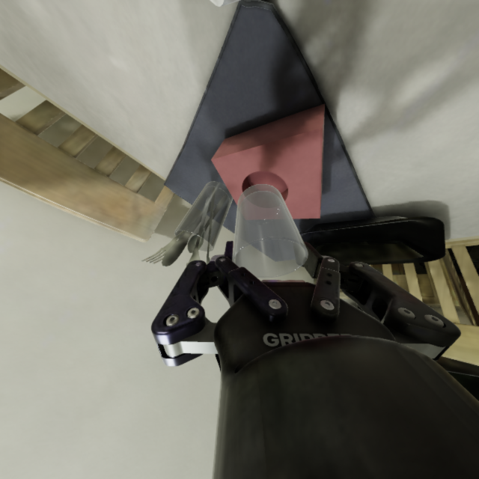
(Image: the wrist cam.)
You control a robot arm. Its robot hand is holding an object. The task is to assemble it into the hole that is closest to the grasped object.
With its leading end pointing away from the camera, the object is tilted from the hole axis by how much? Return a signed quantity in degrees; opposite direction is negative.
+15

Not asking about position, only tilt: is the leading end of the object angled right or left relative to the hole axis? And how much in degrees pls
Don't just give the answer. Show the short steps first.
Leading end at [259, 203]
50 mm back along its center line: [263, 228]
If it were straight, that would be at [250, 232]
The difference has a component of 11.2 px right
At about 0.79 px/mm, that's 11.2 / 0.79 = 14.2 mm
Its tail end leans asin(14.2 / 50) = 16° that way, so its leading end points left
Answer: left, 16°

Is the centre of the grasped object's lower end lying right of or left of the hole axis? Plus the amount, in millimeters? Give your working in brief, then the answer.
Leading end at [259, 203], hole at [264, 192]
Gap along the axis ≈ 19.2 mm
Pushed straight in, it lands at [262, 194]
Its miss has a component of 0.6 px left
Scale that way ≈ 0.67 px/mm
Offset = 0.6 / 0.67 = 0.9 mm
Answer: left, 0.9 mm

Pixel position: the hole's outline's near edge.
[270, 172]

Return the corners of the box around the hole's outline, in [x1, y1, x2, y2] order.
[242, 171, 288, 208]

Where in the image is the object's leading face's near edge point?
[264, 183]

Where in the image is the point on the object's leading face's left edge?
[238, 201]

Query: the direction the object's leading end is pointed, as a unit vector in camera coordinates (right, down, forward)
[-0.01, -0.76, 0.64]

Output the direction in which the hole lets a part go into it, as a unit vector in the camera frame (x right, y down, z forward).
[0.30, -0.84, 0.44]
